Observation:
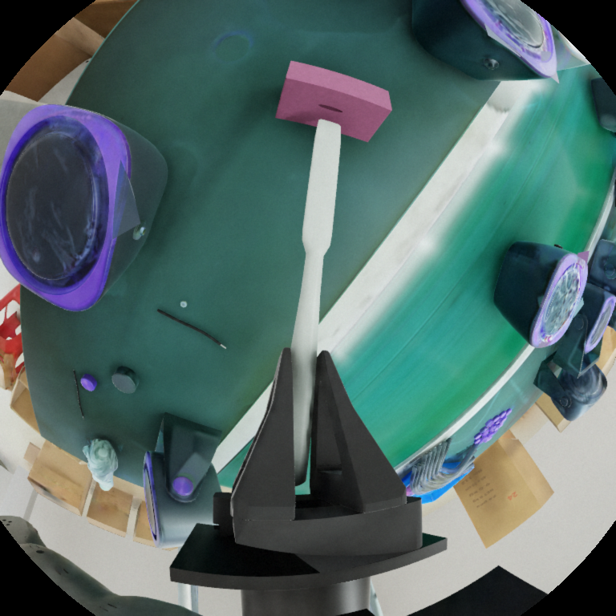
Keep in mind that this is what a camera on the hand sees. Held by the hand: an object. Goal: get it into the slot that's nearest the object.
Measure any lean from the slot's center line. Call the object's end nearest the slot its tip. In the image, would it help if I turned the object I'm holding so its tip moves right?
No
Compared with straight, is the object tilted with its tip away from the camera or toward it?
It's tilted with its tip toward the camera.
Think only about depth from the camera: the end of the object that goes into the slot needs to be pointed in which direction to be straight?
Away from the camera
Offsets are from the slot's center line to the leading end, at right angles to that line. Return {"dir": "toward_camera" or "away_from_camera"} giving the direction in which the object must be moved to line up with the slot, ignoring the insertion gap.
{"dir": "toward_camera"}
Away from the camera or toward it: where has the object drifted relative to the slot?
Away from it
